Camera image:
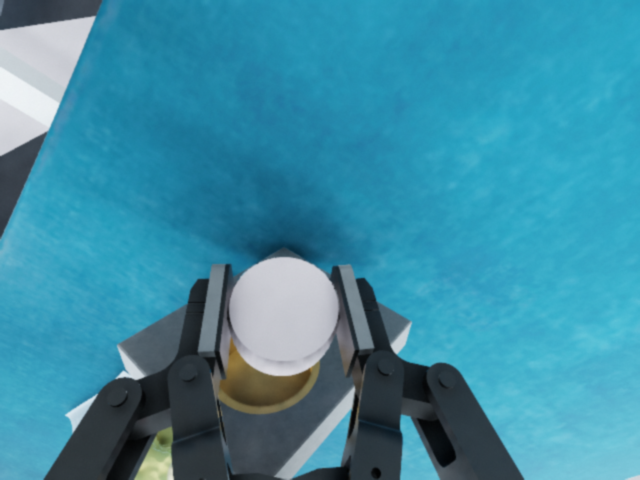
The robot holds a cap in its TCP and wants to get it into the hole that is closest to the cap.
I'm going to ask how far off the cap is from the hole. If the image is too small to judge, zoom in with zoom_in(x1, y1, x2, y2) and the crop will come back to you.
zoom_in(150, 130, 500, 480)
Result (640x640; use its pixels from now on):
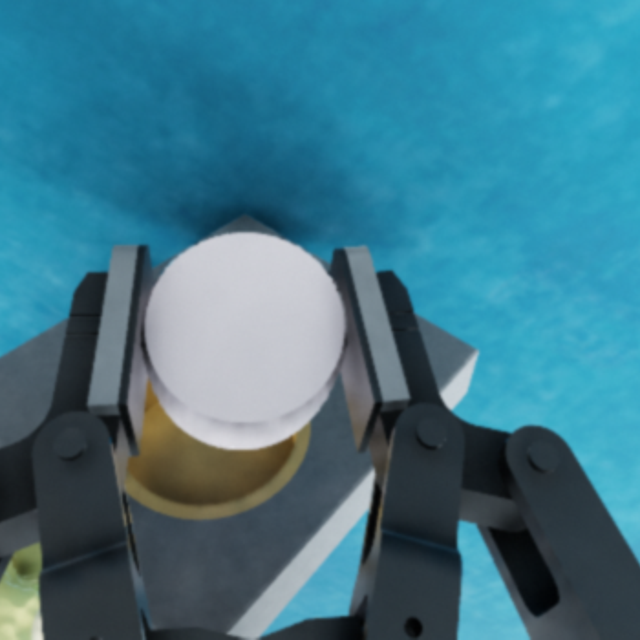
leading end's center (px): [243, 354]
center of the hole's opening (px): [209, 422]
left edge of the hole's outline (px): [118, 427]
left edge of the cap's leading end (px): [149, 357]
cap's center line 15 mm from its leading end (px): [245, 331]
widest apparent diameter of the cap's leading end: 185 px
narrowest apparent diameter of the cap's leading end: 179 px
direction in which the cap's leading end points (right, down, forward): [-0.11, 0.51, 0.86]
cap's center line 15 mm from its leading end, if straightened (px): [244, 304]
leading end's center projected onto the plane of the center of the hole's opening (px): [242, 459]
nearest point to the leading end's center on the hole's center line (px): [205, 318]
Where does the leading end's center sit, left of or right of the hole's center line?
right
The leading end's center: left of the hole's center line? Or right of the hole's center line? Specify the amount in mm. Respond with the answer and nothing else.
9 mm right
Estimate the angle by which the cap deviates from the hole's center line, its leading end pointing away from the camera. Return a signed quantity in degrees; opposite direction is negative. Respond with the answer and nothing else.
25
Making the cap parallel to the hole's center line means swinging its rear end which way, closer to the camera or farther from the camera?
farther
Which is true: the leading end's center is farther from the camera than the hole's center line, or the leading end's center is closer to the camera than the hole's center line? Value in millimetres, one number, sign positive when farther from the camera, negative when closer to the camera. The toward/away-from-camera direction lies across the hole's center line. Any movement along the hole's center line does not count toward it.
-12
